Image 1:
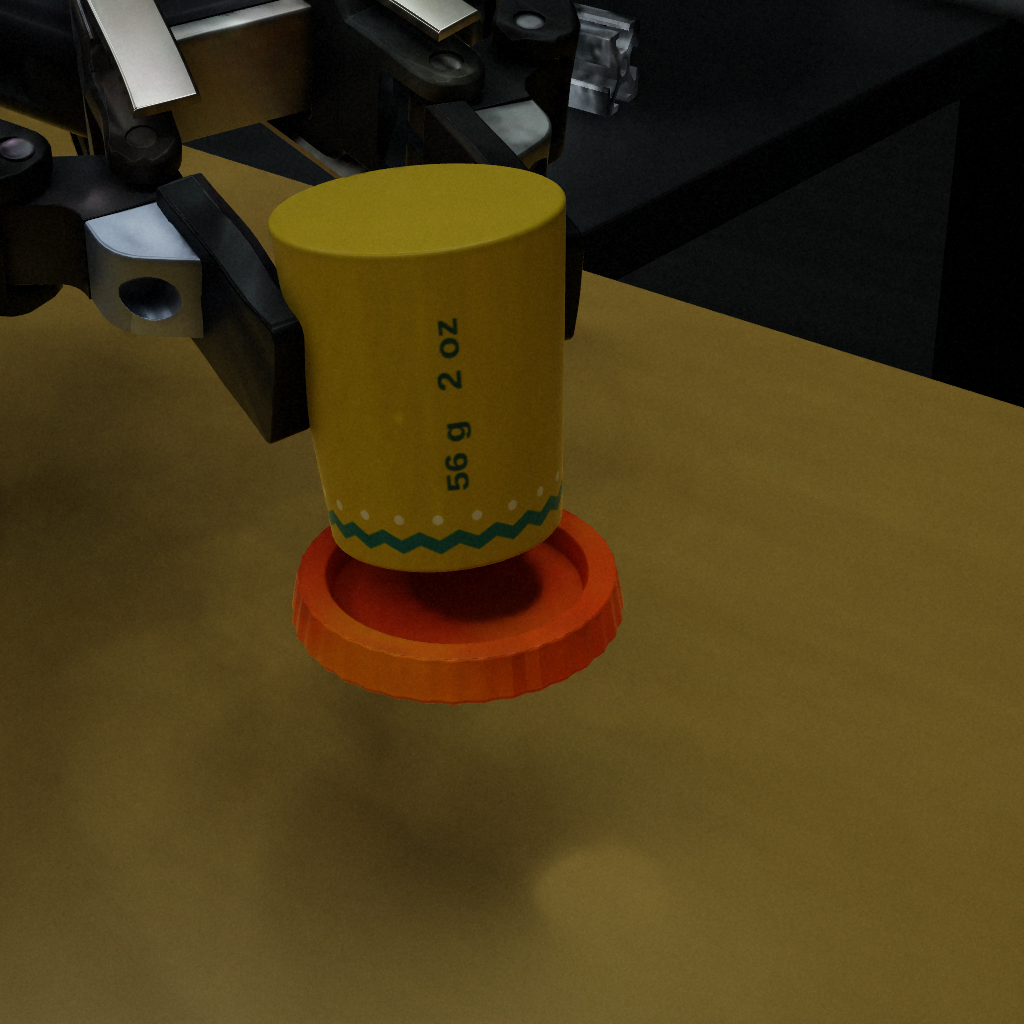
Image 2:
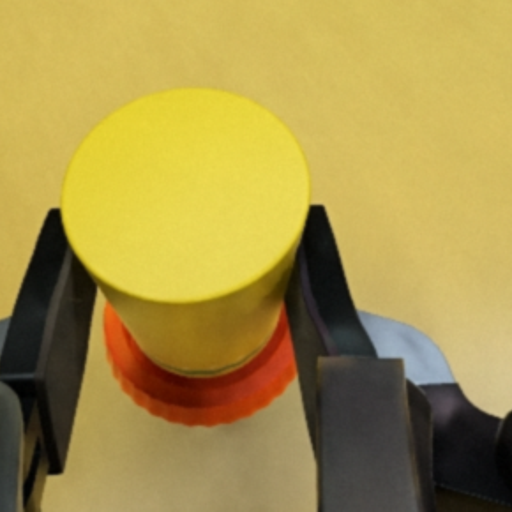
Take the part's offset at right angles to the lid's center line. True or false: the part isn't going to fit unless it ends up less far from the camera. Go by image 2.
False
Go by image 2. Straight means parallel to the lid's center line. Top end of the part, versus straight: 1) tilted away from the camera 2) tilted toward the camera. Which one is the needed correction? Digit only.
1
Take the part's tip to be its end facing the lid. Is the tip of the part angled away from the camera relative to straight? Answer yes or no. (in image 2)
yes
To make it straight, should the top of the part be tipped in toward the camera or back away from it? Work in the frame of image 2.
It should be tipped 7.2 degrees back away from the camera.
